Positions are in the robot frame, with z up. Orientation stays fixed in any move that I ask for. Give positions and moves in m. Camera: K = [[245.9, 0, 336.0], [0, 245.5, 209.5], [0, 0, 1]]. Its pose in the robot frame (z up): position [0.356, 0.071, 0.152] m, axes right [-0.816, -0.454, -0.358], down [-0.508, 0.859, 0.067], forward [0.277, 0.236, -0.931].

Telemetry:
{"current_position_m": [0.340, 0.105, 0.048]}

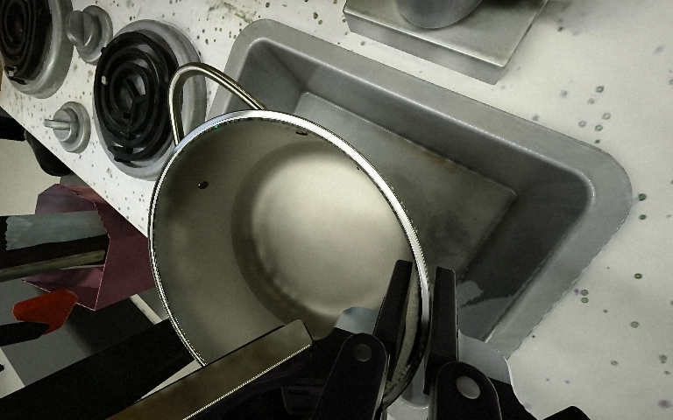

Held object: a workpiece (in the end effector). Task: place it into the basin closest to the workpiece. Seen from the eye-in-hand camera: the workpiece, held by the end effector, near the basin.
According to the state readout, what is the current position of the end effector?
[0.340, 0.105, 0.048]
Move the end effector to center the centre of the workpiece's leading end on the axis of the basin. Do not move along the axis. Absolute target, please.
[0.347, 0.090, 0.048]
